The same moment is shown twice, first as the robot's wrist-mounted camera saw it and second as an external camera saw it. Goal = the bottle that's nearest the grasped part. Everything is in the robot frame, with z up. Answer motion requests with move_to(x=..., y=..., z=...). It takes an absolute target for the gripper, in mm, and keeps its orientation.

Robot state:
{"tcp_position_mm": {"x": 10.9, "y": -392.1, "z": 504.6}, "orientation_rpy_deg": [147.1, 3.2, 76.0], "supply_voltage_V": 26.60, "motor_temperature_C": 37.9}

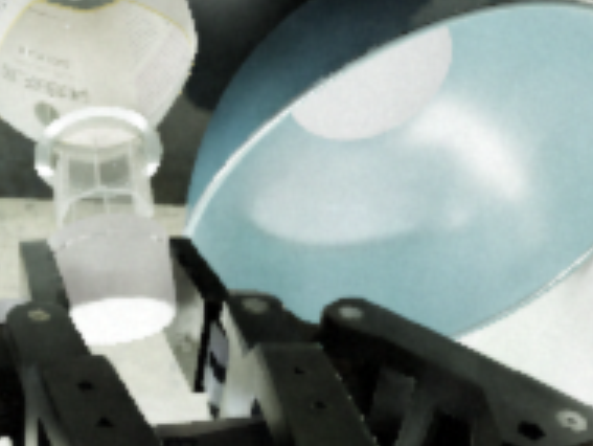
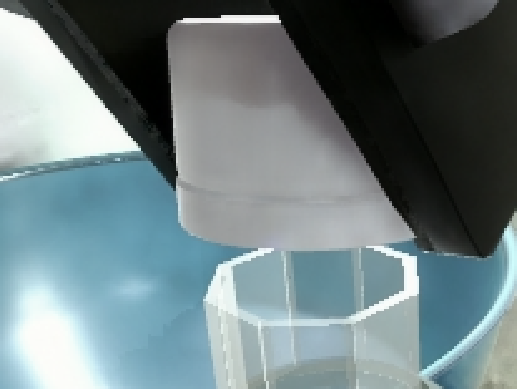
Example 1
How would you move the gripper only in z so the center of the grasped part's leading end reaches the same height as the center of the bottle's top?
move_to(x=10.9, y=-392.1, z=498.1)
